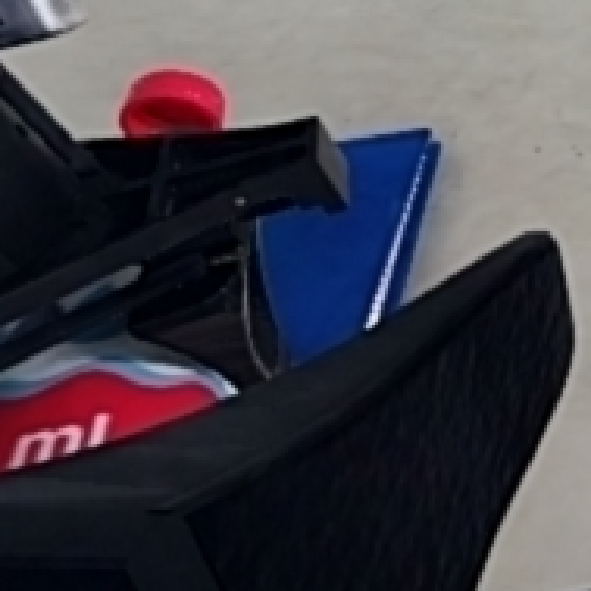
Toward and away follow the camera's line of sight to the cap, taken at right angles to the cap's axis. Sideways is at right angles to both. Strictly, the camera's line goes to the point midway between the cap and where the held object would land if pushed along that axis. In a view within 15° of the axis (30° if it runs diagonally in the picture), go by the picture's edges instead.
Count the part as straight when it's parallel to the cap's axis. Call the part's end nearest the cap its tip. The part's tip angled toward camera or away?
away

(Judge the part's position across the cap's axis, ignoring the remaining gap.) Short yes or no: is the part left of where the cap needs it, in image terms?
No

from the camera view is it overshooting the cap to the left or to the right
to the right

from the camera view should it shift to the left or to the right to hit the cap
to the left
